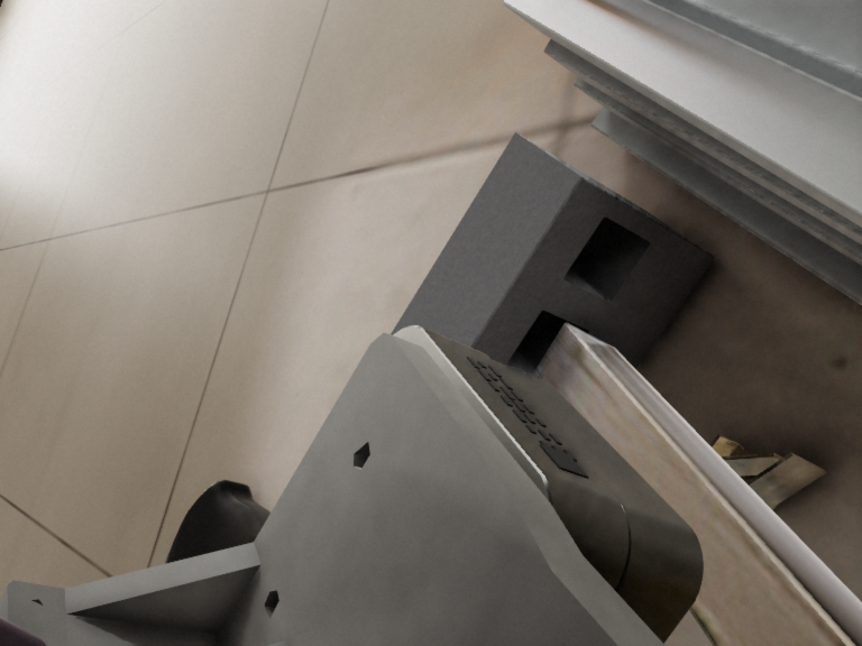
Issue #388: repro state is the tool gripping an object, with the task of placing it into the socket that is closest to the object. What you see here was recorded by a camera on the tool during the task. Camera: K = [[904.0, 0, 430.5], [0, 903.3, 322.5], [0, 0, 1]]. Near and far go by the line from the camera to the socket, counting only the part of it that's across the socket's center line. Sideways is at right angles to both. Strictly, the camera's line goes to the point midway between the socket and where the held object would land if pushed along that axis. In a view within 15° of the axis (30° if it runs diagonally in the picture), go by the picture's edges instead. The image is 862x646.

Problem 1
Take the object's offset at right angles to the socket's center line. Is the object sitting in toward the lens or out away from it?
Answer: out
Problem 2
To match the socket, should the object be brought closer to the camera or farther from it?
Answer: Closer
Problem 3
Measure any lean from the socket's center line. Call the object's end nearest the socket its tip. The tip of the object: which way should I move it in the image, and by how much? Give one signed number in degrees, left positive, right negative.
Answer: 3°
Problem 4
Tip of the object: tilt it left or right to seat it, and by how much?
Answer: Left by 3°
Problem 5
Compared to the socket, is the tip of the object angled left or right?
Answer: Right.
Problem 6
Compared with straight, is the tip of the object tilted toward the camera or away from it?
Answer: The tip is tilted 19° away from the camera.
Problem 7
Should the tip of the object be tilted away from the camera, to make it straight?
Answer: No
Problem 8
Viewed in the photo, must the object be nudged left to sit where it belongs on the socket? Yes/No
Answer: Yes
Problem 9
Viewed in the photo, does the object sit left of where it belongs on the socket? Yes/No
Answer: No
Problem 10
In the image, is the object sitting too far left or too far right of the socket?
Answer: Right
